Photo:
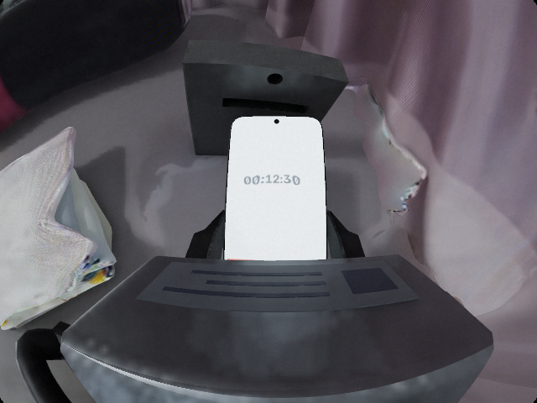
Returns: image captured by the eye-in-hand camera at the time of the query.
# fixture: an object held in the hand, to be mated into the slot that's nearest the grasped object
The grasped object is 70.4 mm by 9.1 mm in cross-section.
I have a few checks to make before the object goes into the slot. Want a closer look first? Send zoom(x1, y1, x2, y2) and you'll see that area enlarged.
zoom(170, 40, 420, 290)
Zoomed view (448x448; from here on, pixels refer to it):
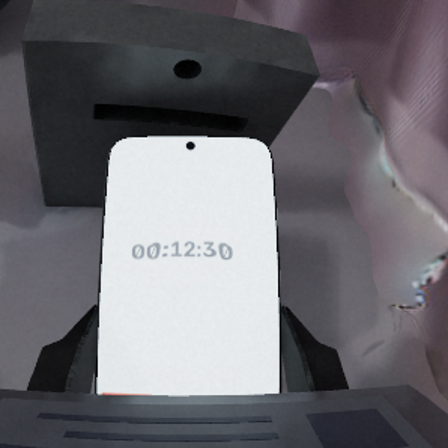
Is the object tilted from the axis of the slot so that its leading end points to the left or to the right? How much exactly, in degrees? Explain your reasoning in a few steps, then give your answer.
Leading end at [190, 139]
50 mm back along its center line: [189, 249]
If it were straight, that would be at [198, 245]
The difference has a component of 8.7 px to the left
At about 2.58 px/mm, that's 8.7 / 2.58 = 3.4 mm
Its back end leans asin(3.4 / 50) = 4° that way, so its leading end points to the right
So: Right, 4 deg
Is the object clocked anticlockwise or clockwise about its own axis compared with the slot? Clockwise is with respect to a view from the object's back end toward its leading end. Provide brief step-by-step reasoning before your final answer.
Across its leading end, its midline runs from [122, 140] to [258, 141]
Matched to the slot, that would run from [122, 131] to [254, 148]
So it's rolled about 14° anticlockwise
So: Anticlockwise
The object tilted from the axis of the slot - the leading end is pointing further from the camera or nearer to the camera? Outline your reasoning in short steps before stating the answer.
If it were straight, the object would be seen about 54° from end-on
It's seen about 59° from end-on
Its back end leans 59 - 54 = 5° further from the camera, so its leading end points nearer to the camera
So: Nearer
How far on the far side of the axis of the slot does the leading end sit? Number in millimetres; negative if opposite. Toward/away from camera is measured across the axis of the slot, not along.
-3.5
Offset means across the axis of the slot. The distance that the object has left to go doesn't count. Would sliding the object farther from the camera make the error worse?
No
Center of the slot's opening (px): [171, 116]
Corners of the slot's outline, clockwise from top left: [93, 103], [249, 118], [241, 132], [92, 119]
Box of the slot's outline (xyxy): [92, 103, 249, 132]
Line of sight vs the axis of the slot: 50 deg
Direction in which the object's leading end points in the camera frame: [0.02, -0.98, 0.18]
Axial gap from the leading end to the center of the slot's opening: 16.4 mm
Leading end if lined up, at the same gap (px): [173, 145]
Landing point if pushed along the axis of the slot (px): [188, 111]
